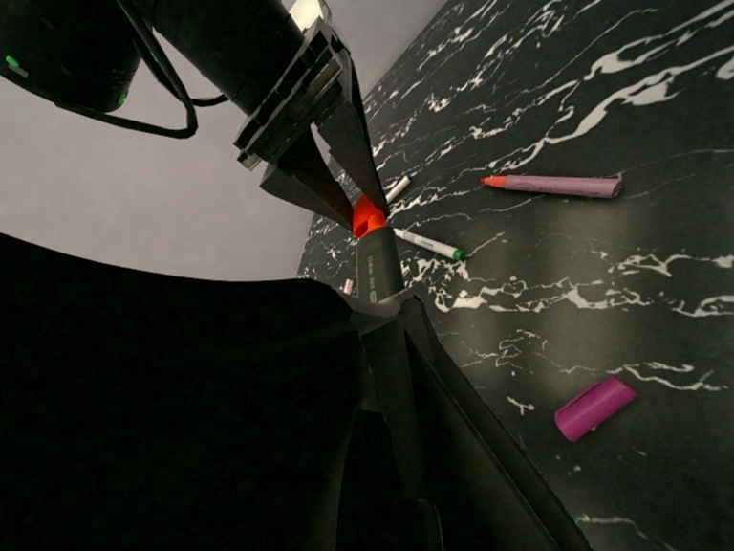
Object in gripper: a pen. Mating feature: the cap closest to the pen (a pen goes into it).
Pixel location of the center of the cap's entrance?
(368, 229)
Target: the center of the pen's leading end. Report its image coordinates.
(373, 215)
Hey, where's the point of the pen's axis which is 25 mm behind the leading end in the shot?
(375, 238)
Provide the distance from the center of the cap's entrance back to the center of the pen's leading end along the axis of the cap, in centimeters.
0.1
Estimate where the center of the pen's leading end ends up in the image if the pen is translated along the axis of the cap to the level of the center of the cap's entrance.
(372, 214)
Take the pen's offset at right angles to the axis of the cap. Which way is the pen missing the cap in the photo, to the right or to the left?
It's missing it to the right.
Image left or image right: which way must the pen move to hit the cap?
Image left
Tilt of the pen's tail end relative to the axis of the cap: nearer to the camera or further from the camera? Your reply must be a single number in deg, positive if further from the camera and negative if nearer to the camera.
-7
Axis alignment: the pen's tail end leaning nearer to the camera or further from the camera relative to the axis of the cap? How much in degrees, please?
7° nearer
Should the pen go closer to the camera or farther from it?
Farther
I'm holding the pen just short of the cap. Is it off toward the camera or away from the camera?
It's off toward the camera.
